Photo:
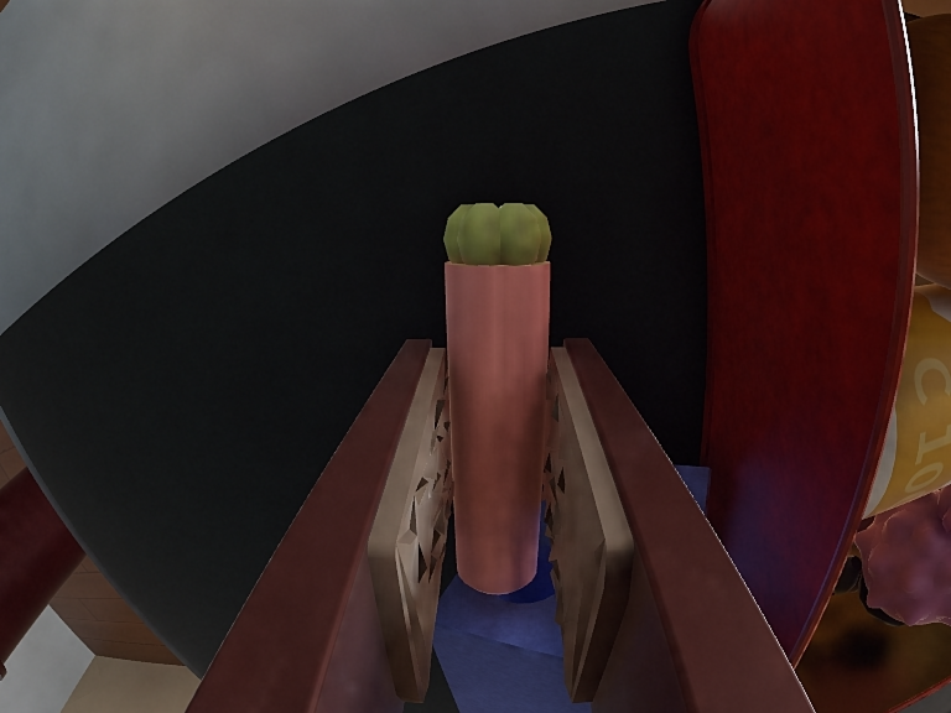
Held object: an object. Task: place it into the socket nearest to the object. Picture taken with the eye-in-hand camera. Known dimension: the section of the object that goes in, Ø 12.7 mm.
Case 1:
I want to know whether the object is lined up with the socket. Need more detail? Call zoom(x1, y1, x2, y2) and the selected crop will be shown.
zoom(230, 240, 670, 680)
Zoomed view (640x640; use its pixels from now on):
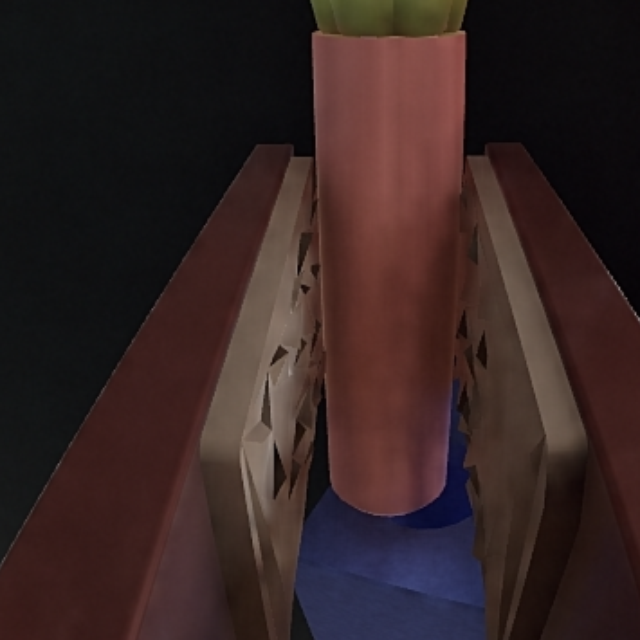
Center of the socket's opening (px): (431, 482)
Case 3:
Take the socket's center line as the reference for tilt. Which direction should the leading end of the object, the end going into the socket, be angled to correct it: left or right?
right
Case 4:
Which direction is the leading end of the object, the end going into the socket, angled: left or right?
left
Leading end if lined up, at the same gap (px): (428, 467)
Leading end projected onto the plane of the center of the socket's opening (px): (391, 501)
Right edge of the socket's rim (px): (492, 471)
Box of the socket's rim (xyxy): [369, 440, 492, 529]
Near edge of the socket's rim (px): (440, 528)
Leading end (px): (388, 486)
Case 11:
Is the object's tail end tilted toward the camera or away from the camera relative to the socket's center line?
Away
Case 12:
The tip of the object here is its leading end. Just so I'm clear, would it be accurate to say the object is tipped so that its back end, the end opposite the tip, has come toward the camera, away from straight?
No
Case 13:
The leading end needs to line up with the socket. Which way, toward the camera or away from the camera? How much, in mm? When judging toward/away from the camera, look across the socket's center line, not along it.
Away, 2.0 mm
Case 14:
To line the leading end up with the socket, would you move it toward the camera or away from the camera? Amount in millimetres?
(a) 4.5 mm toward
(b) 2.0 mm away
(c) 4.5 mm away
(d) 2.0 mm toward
b
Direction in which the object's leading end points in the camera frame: [0.01, 0.96, 0.26]
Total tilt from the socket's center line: 10°
